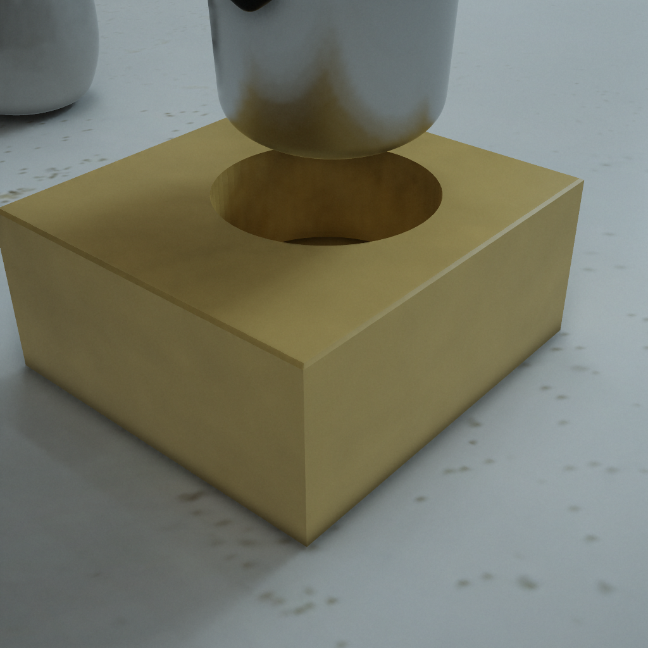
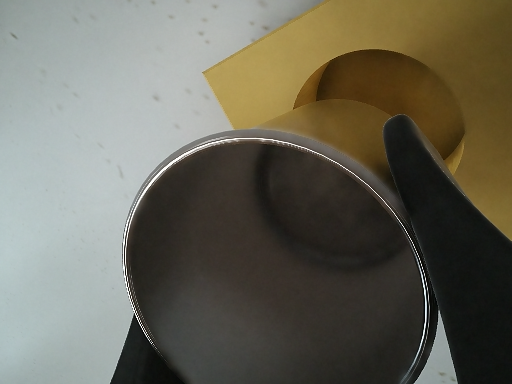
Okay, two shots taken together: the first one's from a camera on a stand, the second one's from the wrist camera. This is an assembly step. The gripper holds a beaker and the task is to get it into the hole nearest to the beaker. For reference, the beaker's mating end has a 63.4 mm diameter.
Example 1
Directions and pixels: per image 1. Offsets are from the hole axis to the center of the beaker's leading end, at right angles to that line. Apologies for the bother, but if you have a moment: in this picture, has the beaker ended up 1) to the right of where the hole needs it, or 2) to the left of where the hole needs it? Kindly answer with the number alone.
1
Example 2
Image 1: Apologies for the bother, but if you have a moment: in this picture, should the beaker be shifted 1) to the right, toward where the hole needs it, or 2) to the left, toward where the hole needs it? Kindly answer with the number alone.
2
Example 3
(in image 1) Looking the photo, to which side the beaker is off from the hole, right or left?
Right
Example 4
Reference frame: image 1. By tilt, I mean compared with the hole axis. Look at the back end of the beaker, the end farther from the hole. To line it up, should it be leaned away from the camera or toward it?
Away
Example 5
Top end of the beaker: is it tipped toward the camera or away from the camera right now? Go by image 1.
toward
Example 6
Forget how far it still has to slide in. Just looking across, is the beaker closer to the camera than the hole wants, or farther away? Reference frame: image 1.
farther away
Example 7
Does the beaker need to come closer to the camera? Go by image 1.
Yes.
